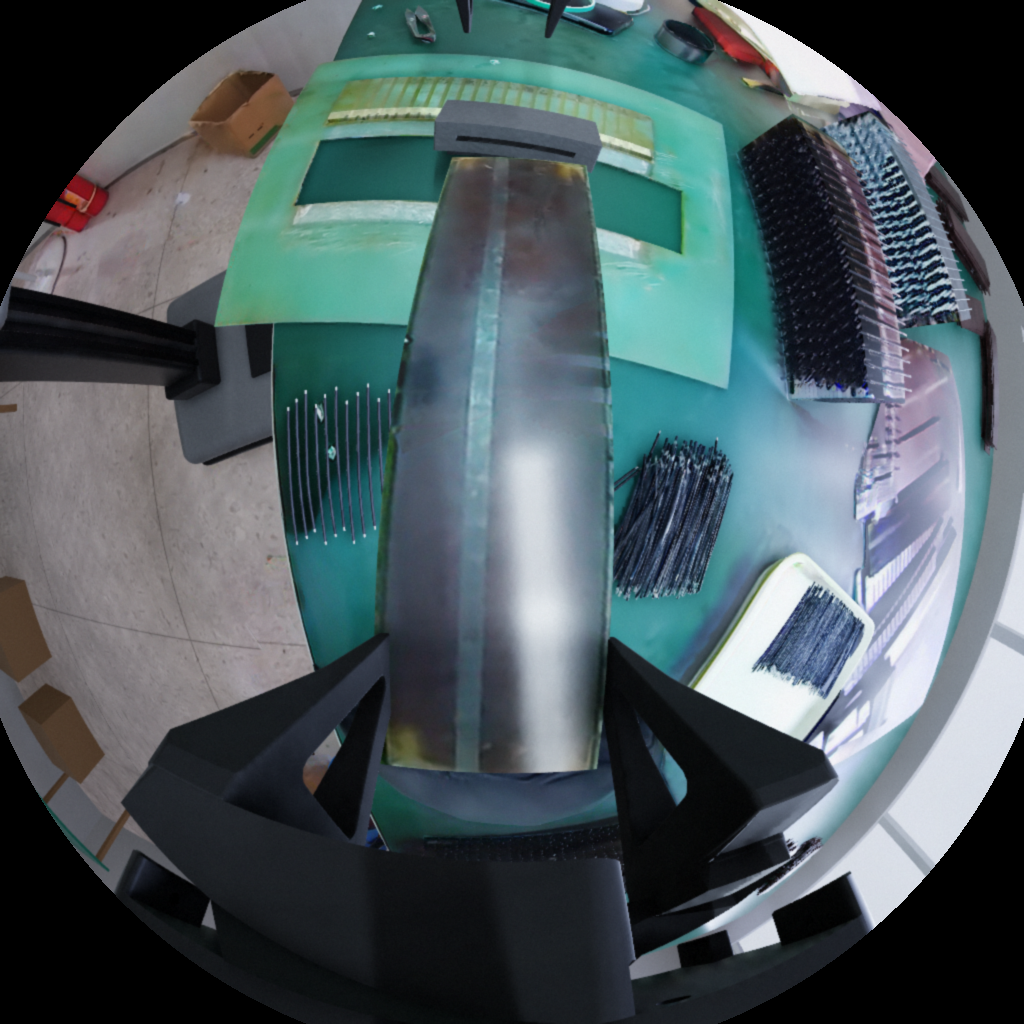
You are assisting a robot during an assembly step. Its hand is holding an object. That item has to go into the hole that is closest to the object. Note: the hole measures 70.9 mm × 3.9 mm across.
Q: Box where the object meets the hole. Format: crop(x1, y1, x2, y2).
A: crop(140, 70, 730, 660)
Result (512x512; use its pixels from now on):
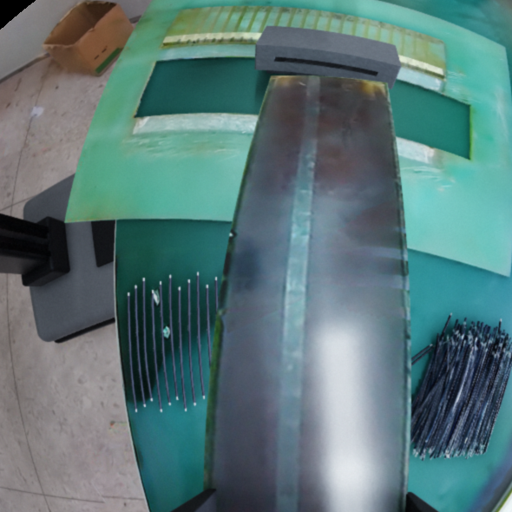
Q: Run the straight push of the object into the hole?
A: Not yet. Twist the object 6.3 degrees clockwise, as seen from its rear end. Shift the object 2.8 mm left and 4.9 mm to the far side. Then guide it straight in.
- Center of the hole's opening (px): (326, 64)
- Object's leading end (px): (329, 78)
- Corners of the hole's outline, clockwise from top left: (274, 56), (378, 72), (376, 76), (273, 61)
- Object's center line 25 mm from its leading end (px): (327, 97)
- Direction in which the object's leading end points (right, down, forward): [0.04, -0.99, 0.14]
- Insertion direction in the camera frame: [0.05, -0.98, 0.17]
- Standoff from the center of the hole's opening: 32.7 mm
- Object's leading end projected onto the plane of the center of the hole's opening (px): (331, 59)
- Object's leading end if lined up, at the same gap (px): (324, 84)
